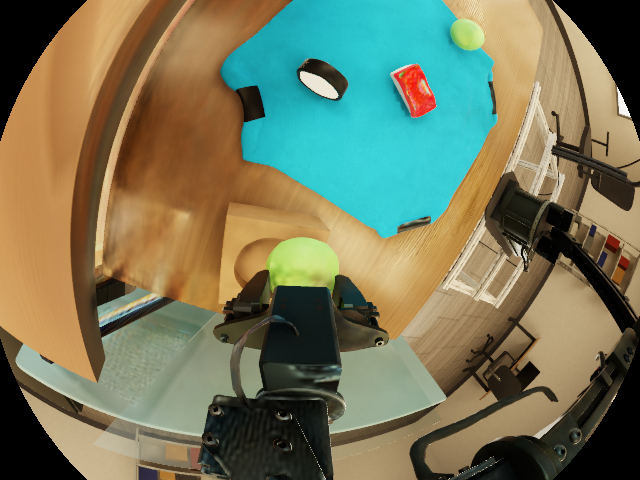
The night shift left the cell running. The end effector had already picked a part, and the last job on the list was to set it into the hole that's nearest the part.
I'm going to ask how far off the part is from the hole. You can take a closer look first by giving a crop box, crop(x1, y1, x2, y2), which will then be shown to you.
crop(150, 150, 370, 370)
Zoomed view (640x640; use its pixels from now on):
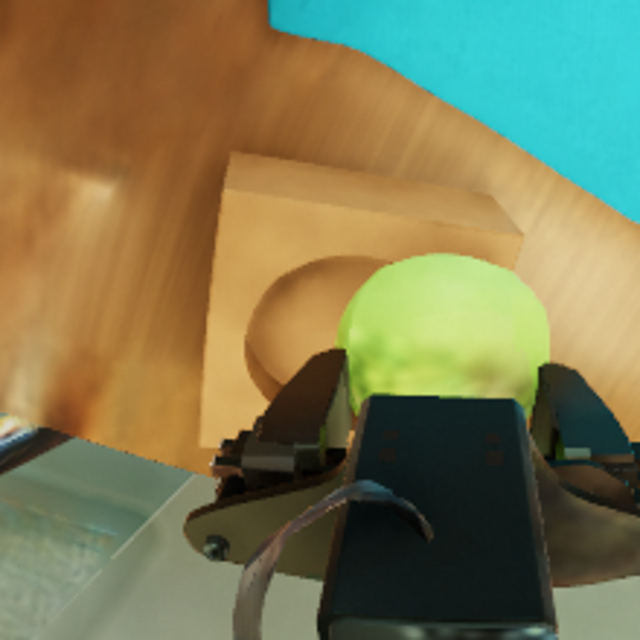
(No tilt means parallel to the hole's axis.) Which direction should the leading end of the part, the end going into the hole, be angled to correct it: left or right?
left
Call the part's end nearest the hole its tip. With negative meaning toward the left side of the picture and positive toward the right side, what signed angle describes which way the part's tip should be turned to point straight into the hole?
-13.5°
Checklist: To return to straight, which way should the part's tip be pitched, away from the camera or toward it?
The tip should be pitched 2.8° toward the camera.
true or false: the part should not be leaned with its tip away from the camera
true
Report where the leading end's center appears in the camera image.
(444, 350)
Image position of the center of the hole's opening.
(348, 351)
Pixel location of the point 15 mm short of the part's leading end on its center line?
(444, 381)
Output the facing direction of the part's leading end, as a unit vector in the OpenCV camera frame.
[-0.06, -0.45, 0.89]
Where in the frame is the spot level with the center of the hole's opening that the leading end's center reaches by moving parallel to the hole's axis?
(433, 324)
